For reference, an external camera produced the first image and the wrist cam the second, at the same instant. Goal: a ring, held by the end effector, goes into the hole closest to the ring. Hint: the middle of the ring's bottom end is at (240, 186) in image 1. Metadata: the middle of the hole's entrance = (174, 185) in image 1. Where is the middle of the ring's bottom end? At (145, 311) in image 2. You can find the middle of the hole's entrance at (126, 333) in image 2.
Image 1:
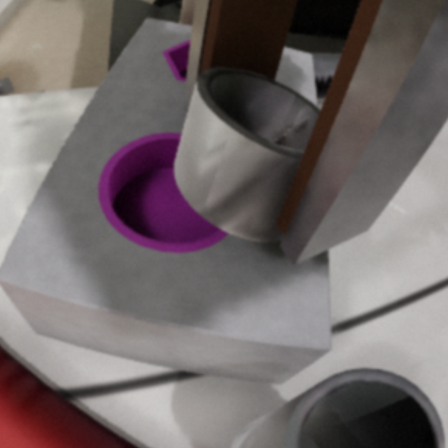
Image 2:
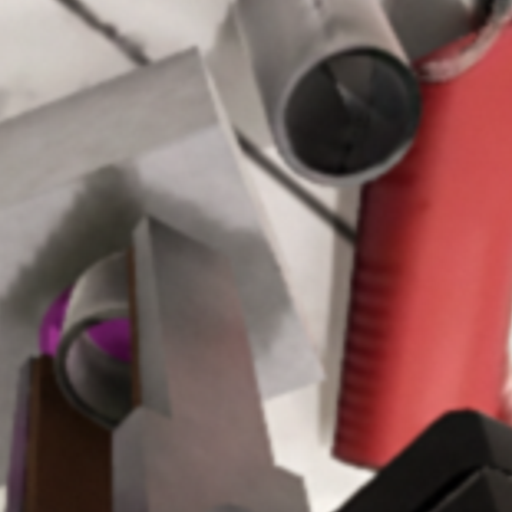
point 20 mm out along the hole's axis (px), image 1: (183, 113)
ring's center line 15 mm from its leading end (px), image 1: (272, 118)
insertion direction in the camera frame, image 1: [-0.22, 0.67, 0.71]
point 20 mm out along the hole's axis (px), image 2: (134, 405)
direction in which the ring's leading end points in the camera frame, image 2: [0.16, -0.37, 0.91]
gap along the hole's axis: 12.6 mm
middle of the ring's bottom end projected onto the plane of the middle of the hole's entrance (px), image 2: (139, 269)
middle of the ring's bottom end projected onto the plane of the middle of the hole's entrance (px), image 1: (227, 225)

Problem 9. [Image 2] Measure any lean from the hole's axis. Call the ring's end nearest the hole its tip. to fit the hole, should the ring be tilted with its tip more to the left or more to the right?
left

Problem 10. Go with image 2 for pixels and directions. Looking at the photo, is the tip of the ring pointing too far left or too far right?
It's pointing too far right.

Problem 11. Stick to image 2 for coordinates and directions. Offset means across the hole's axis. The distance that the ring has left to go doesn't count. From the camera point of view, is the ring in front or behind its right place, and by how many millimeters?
In front, 14.4 mm

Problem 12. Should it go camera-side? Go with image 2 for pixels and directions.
No.

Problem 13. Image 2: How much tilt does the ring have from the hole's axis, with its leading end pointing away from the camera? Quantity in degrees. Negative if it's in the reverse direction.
5

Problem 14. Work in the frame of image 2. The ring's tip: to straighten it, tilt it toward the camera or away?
Toward, by 5°.

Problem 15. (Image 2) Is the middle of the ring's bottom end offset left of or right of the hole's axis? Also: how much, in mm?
right, 3.7 mm

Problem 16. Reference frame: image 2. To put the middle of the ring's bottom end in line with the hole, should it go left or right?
left
